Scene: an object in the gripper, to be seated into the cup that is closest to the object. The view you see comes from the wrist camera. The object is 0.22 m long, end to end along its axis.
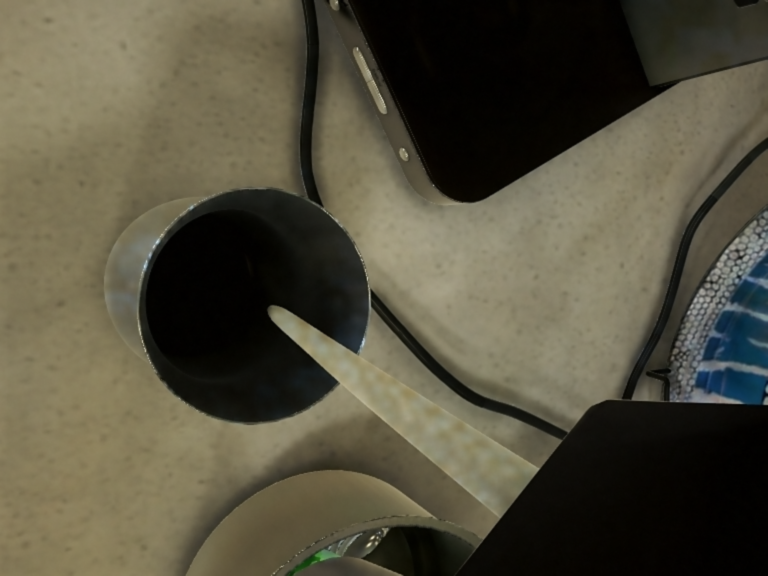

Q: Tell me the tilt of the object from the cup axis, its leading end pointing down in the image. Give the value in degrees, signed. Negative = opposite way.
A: -3

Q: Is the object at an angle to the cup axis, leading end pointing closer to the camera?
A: no

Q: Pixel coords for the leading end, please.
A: (271,309)

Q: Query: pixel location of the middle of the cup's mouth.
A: (261,306)

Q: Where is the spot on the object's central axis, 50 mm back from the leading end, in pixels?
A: (300,330)

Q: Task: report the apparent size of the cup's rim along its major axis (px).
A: 235 px

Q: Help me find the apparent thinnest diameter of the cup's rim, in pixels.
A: 227 px

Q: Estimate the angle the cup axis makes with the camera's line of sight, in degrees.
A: 16 degrees

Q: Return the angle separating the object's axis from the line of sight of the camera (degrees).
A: 11 degrees

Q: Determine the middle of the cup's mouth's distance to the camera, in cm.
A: 25.3 cm

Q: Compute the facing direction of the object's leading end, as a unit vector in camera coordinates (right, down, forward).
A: [-0.30, -0.08, 0.95]

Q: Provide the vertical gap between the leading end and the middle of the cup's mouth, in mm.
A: 12 mm

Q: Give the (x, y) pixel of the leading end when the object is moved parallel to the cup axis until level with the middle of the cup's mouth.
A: (261,306)
